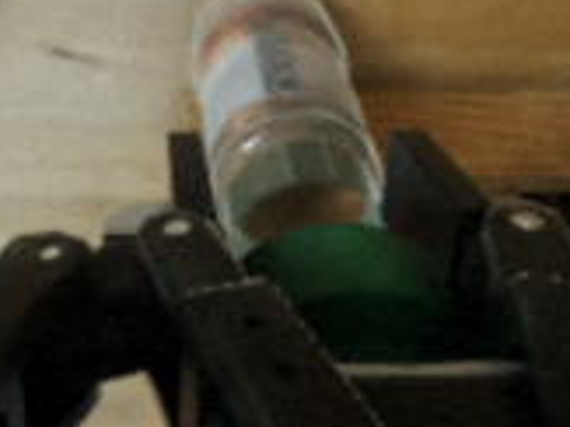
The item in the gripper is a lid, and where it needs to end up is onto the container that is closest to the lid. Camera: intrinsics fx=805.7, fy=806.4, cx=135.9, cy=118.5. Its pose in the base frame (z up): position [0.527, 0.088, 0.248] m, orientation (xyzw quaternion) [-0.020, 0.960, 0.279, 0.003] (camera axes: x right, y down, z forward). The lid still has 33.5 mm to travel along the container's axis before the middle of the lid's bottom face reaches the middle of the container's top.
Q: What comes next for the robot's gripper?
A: Move the lid 14.0 mm farther from the camera. Then guide it straight on.
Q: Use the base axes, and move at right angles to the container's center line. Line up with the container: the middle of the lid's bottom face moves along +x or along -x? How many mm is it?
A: -x, 4.5 mm
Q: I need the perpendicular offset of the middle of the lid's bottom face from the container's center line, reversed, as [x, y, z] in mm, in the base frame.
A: [-4.5, 13.2, 0.0]
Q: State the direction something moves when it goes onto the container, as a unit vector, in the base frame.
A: [0.00, 0.00, -1.00]
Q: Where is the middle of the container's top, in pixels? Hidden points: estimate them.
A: (308, 240)
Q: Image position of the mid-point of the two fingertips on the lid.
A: (289, 169)
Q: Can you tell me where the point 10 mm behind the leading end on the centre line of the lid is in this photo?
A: (337, 354)
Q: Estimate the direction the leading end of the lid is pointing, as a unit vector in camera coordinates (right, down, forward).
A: [0.01, -0.55, 0.84]
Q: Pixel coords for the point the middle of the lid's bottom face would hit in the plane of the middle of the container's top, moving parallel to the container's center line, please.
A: (296, 191)
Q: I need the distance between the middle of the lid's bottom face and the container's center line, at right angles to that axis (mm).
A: 14.0 mm
